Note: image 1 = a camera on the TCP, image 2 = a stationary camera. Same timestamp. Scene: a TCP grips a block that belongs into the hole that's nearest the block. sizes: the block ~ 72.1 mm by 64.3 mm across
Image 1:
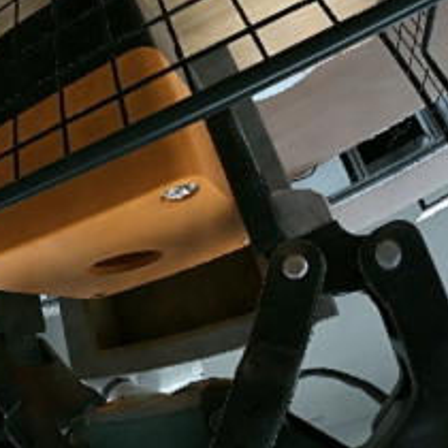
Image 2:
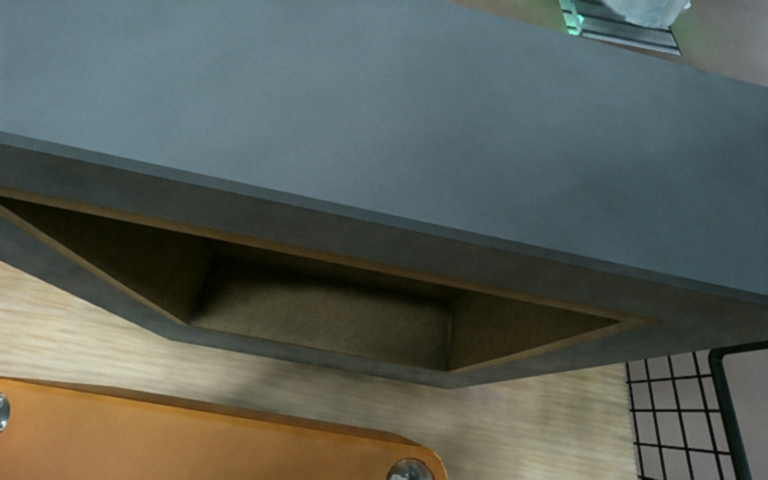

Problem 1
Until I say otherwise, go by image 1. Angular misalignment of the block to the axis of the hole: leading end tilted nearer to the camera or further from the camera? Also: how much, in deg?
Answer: 0.1° nearer
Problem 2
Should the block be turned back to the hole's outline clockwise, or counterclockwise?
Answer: clockwise
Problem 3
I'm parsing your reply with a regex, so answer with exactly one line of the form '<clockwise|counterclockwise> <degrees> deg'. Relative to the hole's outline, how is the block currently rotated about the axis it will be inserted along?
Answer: counterclockwise 1.7 deg
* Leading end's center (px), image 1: [153, 195]
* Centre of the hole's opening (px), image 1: [158, 255]
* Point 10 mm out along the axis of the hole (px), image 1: [148, 252]
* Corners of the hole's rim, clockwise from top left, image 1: [72, 210], [218, 149], [271, 305], [98, 351]
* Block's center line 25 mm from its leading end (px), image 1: [122, 177]
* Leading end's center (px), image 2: [255, 409]
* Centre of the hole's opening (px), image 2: [322, 323]
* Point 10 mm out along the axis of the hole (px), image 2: [311, 375]
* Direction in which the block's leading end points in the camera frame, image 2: [0.15, -0.89, 0.44]
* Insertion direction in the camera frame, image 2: [0.15, -0.89, 0.44]
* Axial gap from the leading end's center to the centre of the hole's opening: 17.7 mm
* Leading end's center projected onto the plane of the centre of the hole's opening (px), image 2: [277, 331]
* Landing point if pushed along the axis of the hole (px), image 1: [170, 205]
